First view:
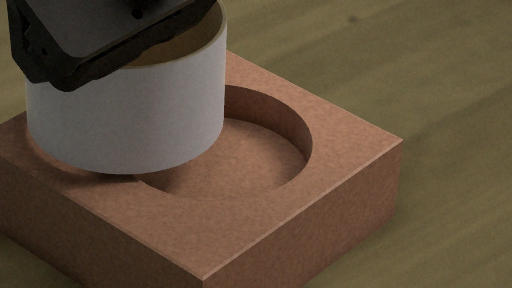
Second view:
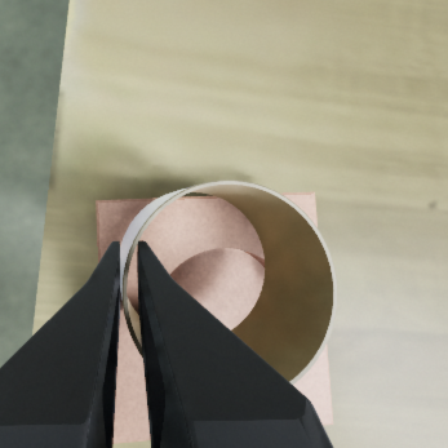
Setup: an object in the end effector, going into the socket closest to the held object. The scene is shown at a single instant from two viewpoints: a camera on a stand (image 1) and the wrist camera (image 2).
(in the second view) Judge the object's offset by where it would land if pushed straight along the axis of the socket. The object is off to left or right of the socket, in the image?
Left
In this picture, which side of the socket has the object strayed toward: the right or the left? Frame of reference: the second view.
It has strayed toward the left.
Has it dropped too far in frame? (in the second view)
No
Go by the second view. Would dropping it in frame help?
Yes
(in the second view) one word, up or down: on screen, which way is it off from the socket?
up
